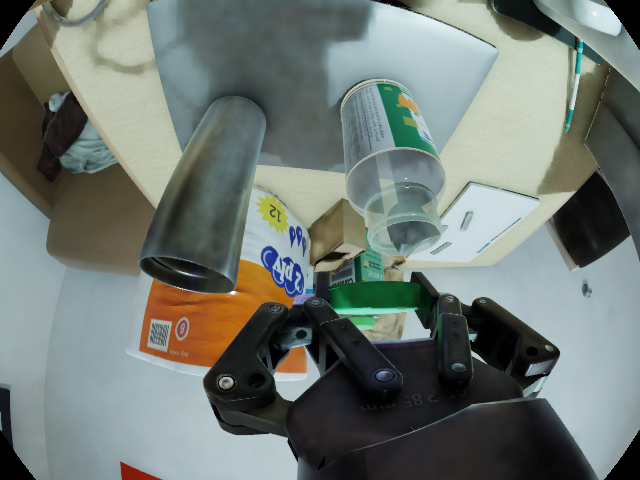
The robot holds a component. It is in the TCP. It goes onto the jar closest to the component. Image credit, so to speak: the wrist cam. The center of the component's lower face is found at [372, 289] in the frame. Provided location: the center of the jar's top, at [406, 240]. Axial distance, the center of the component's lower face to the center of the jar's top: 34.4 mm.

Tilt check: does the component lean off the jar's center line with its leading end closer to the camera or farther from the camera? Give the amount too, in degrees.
Closer, 9°
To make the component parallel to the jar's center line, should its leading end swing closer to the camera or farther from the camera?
Farther
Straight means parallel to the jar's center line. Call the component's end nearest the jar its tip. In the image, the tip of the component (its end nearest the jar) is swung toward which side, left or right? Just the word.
right
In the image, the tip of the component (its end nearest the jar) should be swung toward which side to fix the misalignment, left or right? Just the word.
left
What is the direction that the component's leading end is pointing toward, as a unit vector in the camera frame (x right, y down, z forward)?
[0.02, -0.94, 0.34]
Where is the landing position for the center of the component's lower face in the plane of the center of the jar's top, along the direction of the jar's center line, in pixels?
[369, 241]
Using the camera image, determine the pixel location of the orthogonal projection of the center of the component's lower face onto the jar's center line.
[412, 288]
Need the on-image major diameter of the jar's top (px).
73 px
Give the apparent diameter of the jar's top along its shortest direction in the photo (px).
34 px
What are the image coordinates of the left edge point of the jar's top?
[369, 244]
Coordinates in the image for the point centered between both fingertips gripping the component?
[369, 281]
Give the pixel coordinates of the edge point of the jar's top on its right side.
[442, 235]
